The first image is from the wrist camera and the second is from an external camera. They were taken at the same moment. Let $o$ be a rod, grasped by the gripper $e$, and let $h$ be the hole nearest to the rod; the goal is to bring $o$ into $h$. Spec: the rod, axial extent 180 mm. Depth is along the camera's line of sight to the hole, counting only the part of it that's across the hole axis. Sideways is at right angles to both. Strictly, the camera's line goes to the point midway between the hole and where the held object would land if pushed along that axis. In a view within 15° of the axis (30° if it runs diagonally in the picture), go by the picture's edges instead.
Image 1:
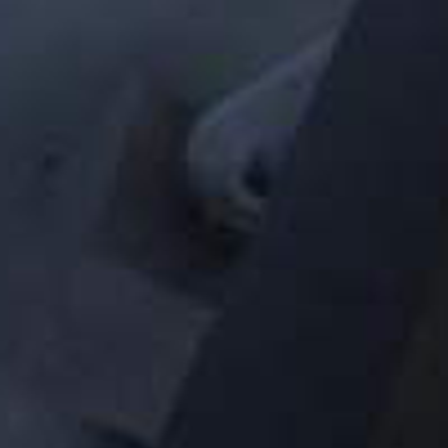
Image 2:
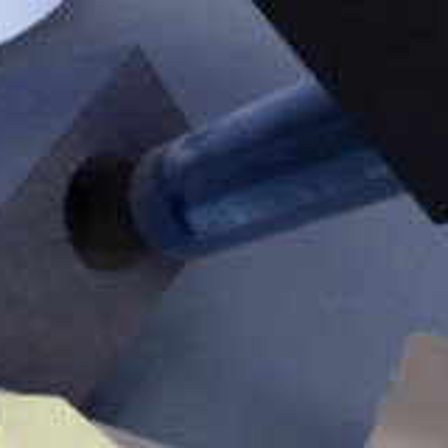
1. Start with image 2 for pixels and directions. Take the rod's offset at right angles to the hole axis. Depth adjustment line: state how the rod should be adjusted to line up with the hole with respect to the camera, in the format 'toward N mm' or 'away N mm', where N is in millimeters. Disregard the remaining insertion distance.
toward 7.0 mm
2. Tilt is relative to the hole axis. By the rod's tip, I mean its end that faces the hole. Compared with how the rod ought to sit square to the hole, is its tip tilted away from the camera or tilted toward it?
Away from the camera
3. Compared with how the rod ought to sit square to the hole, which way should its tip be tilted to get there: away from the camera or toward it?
Toward it
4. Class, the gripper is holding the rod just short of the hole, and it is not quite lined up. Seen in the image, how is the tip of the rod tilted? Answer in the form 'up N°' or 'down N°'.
down 10°
